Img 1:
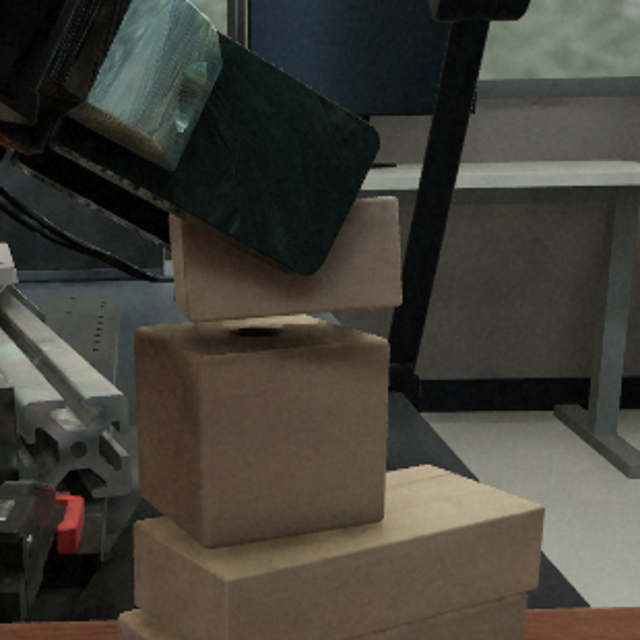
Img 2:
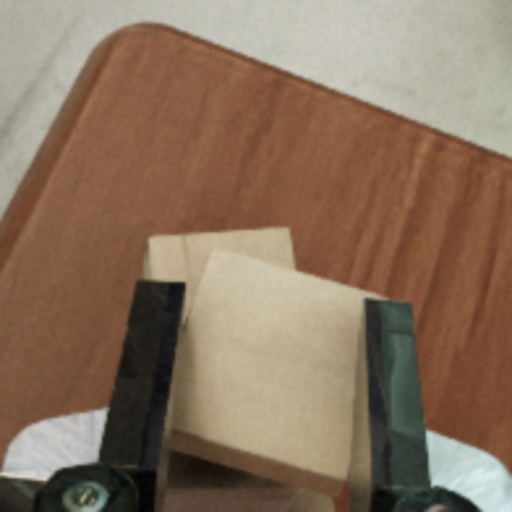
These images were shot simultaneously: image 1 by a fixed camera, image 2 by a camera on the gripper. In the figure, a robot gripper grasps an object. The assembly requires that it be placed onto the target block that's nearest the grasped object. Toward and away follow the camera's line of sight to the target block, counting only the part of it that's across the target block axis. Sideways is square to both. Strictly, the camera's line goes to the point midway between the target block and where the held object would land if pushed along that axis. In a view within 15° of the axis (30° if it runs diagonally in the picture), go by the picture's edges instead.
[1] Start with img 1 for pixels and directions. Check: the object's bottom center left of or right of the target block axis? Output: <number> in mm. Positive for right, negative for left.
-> 3.6
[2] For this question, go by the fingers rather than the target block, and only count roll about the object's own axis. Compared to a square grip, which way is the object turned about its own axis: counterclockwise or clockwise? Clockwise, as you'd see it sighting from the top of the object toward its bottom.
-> Clockwise
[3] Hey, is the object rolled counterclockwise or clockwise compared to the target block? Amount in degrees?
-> 17° clockwise
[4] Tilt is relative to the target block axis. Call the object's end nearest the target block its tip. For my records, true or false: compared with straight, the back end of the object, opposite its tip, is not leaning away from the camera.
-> False
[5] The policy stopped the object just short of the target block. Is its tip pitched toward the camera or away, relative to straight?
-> Its tip is pitched toward the camera.
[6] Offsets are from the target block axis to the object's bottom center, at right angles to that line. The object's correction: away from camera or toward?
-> Away from the camera.
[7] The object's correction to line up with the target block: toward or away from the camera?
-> Away
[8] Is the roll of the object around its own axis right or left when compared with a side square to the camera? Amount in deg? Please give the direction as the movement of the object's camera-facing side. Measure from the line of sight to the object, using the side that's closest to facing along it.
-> 9° right
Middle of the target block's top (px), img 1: (256, 331)
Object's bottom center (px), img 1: (280, 307)
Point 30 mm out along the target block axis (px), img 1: (256, 126)
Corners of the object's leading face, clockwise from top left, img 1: (174, 309), (356, 294), (405, 306), (188, 324)
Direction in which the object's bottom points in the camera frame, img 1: [0.07, 0.97, 0.23]
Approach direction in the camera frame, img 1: [0.02, 0.95, 0.31]
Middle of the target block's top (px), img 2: (217, 391)
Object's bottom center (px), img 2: (270, 383)
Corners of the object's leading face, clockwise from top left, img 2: (210, 275), (381, 325), (336, 499), (152, 445)
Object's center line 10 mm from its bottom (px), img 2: (274, 366)
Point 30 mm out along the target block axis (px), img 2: (240, 330)
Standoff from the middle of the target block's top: 4.7 mm
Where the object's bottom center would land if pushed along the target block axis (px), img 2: (266, 391)
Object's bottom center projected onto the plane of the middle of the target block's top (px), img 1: (280, 339)
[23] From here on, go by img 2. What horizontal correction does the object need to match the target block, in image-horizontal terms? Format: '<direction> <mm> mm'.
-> left 7.4 mm
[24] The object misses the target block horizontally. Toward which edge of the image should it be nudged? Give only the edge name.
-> left
